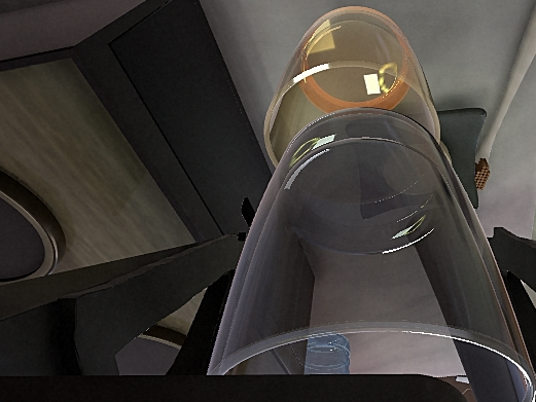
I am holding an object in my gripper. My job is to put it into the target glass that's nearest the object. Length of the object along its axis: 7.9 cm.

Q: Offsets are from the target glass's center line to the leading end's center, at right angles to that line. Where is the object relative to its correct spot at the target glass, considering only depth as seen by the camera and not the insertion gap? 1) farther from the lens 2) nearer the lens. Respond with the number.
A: 1
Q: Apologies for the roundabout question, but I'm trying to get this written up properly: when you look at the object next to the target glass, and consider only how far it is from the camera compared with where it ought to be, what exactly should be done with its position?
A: Move it closer to the camera
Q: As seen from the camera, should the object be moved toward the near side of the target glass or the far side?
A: near
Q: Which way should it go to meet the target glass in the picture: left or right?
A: Left
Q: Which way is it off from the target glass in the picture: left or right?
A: Right
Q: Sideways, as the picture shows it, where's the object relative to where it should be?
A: Too far right
